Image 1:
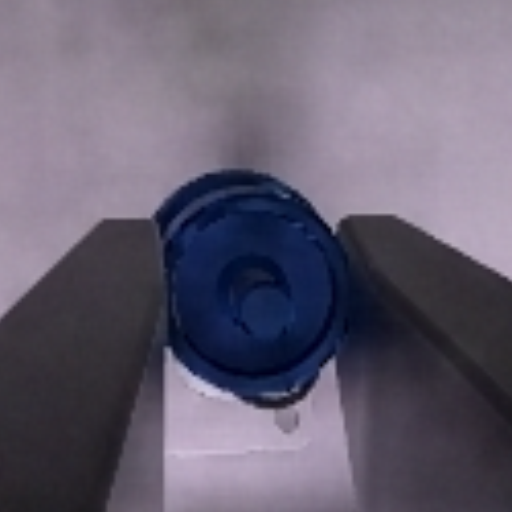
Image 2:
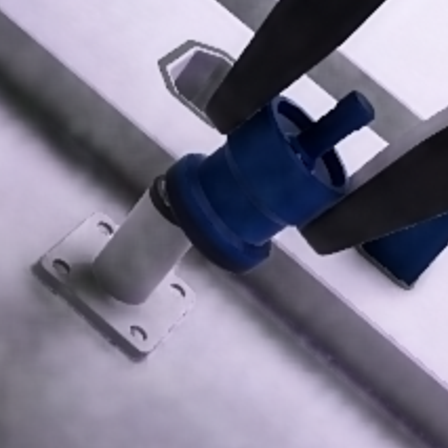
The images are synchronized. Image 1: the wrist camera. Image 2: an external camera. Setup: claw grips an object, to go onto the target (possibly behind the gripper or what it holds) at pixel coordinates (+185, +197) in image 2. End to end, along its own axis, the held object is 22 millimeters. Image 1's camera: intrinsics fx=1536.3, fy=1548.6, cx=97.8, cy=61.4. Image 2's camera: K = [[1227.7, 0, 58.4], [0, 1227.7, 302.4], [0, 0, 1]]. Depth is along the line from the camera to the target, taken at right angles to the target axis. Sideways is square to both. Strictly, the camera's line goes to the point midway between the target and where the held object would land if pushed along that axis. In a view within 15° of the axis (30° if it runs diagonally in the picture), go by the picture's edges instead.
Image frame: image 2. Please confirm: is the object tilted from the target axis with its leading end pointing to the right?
No
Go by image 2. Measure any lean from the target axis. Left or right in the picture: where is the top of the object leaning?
Right
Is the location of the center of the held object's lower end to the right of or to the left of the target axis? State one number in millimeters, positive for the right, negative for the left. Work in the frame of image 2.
3.7
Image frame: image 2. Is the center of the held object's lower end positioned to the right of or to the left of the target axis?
Right
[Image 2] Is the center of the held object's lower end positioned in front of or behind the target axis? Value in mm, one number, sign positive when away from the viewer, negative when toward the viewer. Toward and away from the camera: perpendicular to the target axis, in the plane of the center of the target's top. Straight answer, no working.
-7.3
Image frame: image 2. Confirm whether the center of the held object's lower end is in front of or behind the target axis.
In front
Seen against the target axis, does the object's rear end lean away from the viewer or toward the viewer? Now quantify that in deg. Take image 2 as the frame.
7 degrees away
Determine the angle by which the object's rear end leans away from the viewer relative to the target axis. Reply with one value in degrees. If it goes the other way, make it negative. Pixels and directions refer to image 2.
7
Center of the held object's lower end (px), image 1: [234, 265]
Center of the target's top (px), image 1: [273, 356]
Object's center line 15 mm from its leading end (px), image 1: [254, 295]
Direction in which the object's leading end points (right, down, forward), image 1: [0.00, 0.00, 1.00]
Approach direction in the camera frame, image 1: [-0.22, 0.14, 0.97]
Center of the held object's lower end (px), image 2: [207, 221]
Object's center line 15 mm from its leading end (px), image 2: [313, 142]
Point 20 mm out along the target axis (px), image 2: [284, 72]
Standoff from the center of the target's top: 3.7 mm
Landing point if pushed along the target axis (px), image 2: [189, 243]
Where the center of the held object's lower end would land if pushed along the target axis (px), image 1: [220, 266]
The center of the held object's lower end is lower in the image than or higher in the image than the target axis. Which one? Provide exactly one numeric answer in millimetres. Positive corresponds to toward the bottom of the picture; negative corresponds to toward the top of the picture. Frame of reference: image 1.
-6.7
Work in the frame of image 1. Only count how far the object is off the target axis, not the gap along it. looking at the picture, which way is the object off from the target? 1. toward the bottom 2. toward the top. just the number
2
